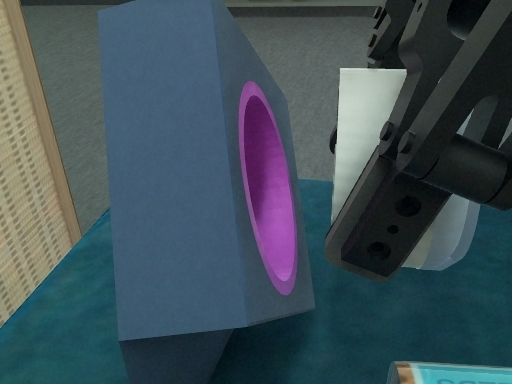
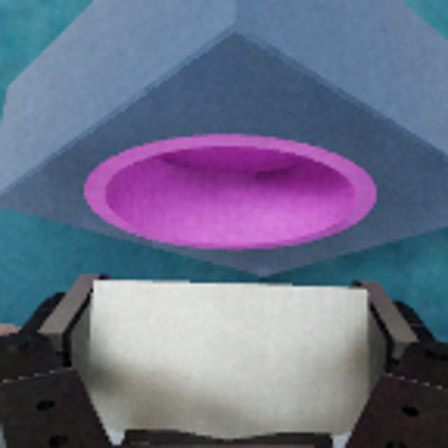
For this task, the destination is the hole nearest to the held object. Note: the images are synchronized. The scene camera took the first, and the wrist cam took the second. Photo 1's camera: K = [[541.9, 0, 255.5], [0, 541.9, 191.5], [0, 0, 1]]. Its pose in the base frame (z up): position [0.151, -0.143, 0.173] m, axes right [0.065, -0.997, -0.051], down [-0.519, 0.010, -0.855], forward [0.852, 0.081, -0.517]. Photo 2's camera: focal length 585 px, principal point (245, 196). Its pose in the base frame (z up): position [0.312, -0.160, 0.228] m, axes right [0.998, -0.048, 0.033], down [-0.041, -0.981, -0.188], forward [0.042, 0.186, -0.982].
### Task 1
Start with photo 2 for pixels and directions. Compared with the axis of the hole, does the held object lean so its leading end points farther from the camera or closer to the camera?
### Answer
closer

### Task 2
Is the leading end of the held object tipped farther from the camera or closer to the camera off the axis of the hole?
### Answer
closer

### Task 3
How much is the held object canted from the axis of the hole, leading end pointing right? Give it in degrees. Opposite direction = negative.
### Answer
1

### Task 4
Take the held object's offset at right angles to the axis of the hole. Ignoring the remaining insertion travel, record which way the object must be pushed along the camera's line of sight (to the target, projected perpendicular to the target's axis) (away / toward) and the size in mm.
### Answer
Away, 4.1 mm
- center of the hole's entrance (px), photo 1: (272, 187)
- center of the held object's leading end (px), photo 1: (334, 165)
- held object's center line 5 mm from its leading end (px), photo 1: (349, 166)
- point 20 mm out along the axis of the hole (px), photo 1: (328, 177)
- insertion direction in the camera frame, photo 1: [-0.96, 0.16, 0.24]
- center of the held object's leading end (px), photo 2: (231, 285)
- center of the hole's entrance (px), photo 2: (231, 204)
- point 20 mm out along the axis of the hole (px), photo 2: (230, 278)
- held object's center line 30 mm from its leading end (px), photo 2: (227, 415)
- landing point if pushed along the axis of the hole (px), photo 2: (232, 198)
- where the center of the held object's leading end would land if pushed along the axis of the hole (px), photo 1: (269, 177)
